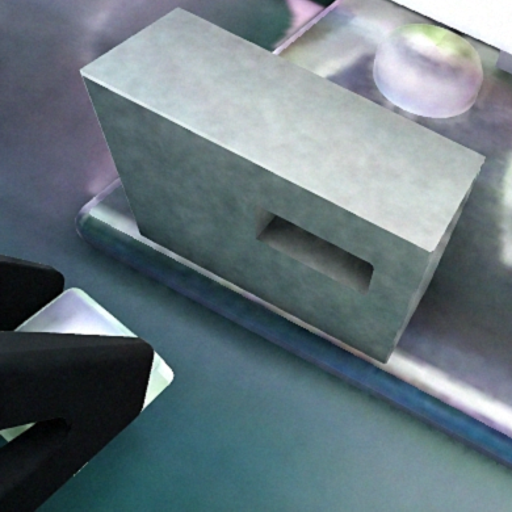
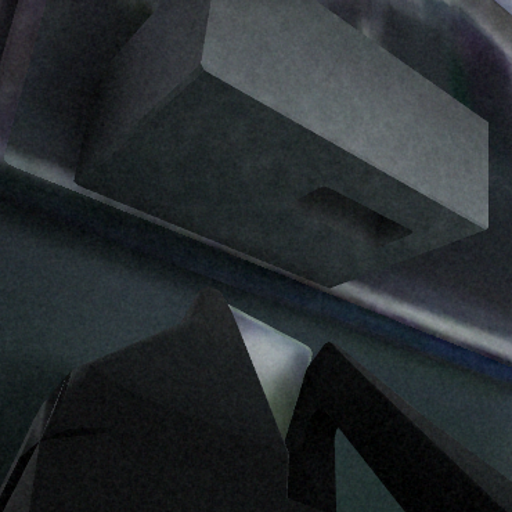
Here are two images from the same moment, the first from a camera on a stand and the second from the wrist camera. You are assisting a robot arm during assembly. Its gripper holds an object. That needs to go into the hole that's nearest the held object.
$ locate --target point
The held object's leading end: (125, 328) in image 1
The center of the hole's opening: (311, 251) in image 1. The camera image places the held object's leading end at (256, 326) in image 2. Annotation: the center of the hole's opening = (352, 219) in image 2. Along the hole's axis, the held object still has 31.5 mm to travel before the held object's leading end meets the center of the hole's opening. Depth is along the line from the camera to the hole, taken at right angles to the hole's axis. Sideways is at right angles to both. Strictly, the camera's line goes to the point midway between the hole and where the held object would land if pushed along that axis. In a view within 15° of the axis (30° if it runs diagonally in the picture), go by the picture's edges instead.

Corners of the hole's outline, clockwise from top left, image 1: (253, 203), (374, 265), (366, 296), (255, 238)
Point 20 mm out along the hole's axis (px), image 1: (257, 324)
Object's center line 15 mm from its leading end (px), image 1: (52, 391)
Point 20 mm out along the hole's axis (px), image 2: (346, 300)
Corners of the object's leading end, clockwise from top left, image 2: (195, 304), (214, 295), (316, 348), (292, 354)
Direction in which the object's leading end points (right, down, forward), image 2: [0.29, -0.89, 0.35]
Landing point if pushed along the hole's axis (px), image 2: (271, 189)
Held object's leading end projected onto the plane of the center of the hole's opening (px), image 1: (229, 217)

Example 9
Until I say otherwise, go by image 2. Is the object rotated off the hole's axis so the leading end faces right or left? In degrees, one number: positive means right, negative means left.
+12

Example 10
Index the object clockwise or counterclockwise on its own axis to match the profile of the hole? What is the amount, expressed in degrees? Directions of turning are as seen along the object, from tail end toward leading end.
6° clockwise

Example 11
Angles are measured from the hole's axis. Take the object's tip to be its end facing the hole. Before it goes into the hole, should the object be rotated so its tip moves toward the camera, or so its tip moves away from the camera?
It should be rotated so its tip moves toward the camera.

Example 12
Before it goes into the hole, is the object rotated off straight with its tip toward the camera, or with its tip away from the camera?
It's rotated with its tip away from the camera.

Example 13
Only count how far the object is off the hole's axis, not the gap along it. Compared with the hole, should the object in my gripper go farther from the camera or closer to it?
It should go farther from the camera.

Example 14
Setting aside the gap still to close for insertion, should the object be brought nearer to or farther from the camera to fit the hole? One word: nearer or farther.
farther

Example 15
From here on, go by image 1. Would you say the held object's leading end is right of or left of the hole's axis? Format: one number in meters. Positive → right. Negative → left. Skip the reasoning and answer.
-0.018

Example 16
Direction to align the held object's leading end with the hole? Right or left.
Right
